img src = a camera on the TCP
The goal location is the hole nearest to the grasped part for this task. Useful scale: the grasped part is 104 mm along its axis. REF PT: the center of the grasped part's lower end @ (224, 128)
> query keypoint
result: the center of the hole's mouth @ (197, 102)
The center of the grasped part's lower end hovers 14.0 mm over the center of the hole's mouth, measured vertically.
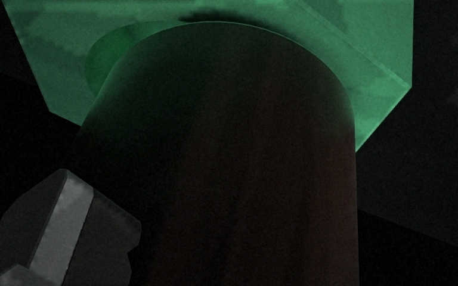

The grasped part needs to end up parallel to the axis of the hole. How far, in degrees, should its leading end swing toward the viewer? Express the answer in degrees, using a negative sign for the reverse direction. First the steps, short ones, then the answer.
If it were straight, the grasped part would be seen about 61° from end-on
It's seen about 46° from end-on
Its tail end leans 61 - 46 = 15° toward the viewer, so its leading end points away from the viewer
Final answer: 15

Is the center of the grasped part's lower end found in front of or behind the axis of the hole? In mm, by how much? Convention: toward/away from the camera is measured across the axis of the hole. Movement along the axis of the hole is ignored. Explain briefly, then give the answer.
Leading end at (224, 128), hole at (197, 102)
Gap along the axis ≈ 14.0 mm
Pushed straight in, it lands at (232, 93)
Its miss has a component of 18.0 px toward the viewer
Scale that way ≈ 1.5 px/mm
Offset = 18.0 / 1.5 = 12.0 mm
Final answer: In front, 12.0 mm

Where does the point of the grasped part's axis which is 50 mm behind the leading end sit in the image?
(192, 263)

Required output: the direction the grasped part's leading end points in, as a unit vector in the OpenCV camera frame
[0.16, -0.73, 0.67]

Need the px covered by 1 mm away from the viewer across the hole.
1.4

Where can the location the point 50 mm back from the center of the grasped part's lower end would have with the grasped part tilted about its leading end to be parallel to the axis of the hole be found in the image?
(188, 278)

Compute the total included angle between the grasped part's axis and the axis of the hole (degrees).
15°
